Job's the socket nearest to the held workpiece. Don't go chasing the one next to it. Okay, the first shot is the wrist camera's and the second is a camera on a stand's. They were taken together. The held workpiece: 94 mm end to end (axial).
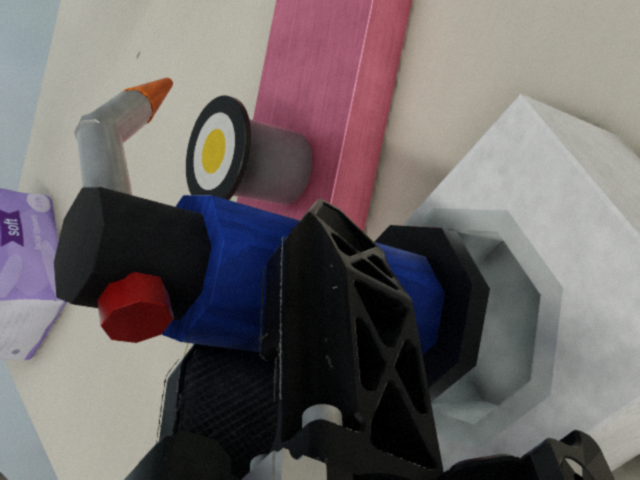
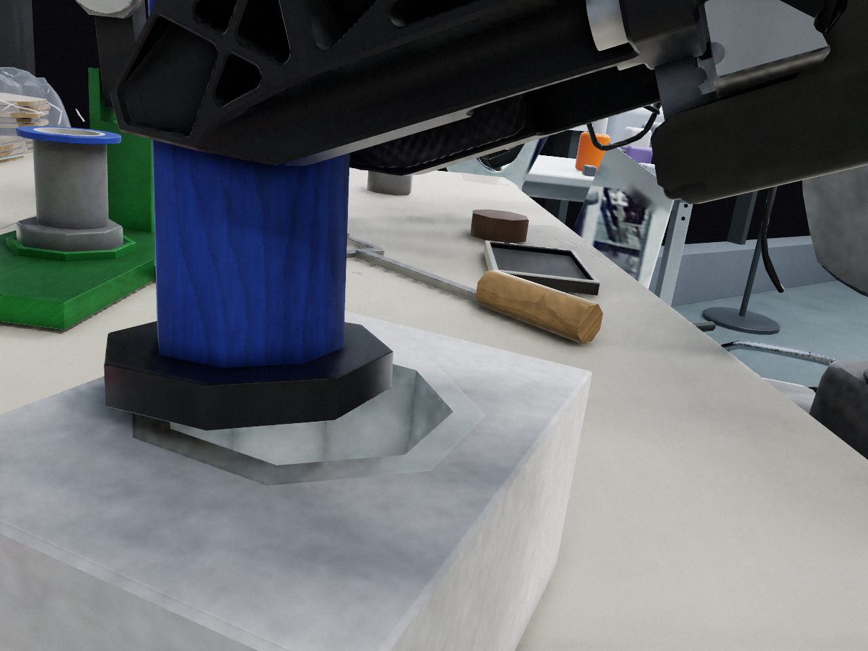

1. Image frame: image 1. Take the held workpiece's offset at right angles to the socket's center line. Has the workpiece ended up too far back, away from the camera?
Yes
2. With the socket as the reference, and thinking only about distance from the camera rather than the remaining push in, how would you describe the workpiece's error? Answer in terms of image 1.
Further from the camera than the target
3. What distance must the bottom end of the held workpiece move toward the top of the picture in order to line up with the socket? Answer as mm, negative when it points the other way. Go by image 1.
-1
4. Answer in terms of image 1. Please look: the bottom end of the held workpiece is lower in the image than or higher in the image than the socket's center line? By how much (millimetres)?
1 mm higher
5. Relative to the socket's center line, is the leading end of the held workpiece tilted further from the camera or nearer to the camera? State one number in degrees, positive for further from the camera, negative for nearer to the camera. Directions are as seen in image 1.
-1
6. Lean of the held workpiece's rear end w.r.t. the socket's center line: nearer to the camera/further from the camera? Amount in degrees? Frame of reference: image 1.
1° further
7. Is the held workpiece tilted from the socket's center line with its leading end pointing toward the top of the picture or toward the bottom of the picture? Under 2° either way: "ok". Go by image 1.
down
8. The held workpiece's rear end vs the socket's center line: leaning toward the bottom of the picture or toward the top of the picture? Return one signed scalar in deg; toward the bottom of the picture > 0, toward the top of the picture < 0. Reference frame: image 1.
-5
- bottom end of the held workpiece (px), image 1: (415, 313)
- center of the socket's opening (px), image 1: (454, 321)
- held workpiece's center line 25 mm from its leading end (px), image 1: (348, 299)
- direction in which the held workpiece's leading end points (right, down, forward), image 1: [0.76, 0.21, 0.61]
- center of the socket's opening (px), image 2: (309, 395)
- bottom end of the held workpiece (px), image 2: (250, 379)
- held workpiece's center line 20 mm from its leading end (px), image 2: (250, 267)
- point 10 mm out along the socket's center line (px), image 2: (312, 344)
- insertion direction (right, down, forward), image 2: [-0.11, 0.95, 0.30]
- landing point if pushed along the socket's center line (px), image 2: (249, 397)
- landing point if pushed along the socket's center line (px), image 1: (424, 314)
